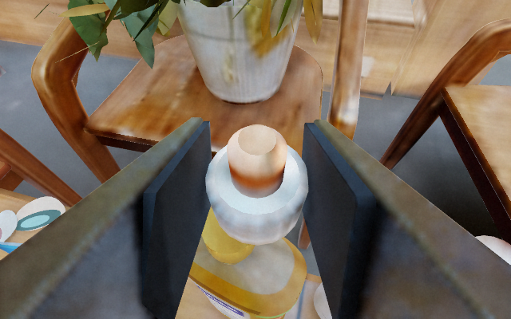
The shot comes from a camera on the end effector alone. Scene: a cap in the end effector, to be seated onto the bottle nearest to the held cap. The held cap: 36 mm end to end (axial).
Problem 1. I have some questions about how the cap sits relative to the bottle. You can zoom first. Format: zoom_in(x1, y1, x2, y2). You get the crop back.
zoom_in(150, 90, 370, 310)
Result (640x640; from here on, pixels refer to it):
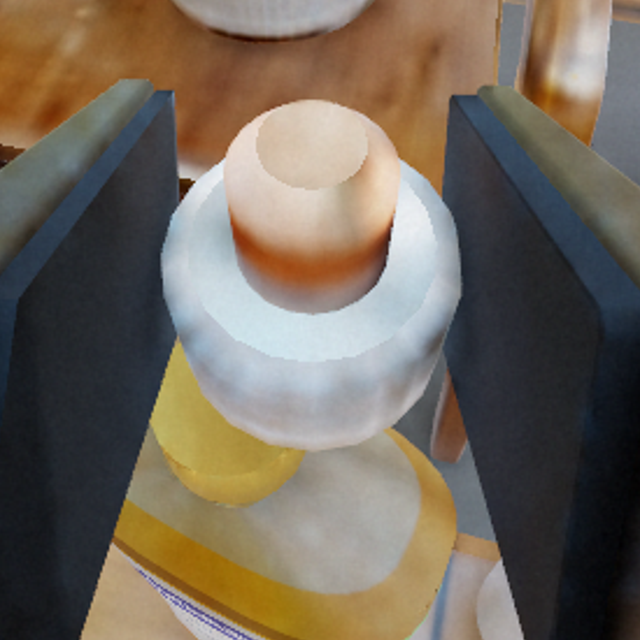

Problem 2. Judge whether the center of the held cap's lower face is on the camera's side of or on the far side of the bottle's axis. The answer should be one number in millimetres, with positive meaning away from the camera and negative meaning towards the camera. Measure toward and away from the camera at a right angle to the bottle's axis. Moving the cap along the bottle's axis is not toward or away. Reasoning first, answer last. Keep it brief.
Leading end at [312, 321], bottle at [228, 395]
Gap along the axis ≈ 31.7 mm
Pushed straight on, it lands at [314, 415]
Its miss has a component of 33.3 px towards the camera
Scale that way ≈ 6.19 px/mm
Offset = 33.3 / 6.19 = 5.4 mm
Answer: -5.4

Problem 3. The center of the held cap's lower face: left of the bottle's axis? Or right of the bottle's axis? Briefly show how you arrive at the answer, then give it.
Leading end at [312, 321], bottle at [228, 395]
Gap along the axis ≈ 31.7 mm
Pushed straight on, it lands at [314, 415]
Its miss has a component of 81.8 px right
Scale that way ≈ 6.5 px/mm
Offset = 81.8 / 6.5 = 12.6 mm
Answer: Right

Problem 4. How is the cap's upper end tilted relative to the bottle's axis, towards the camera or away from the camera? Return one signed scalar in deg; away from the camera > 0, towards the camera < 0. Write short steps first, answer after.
If it were straight, the cap would be seen about 27° from end-on
It's seen about 24° from end-on
Its upper end leans 27 - 24 = 3° towards the camera, so its leading end points away from the camera
Answer: -3
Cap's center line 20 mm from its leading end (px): [312, 239]
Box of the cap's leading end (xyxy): [185, 213, 440, 450]
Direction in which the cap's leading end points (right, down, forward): [0.01, 0.54, 0.84]
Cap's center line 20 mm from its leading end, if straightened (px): [310, 231]
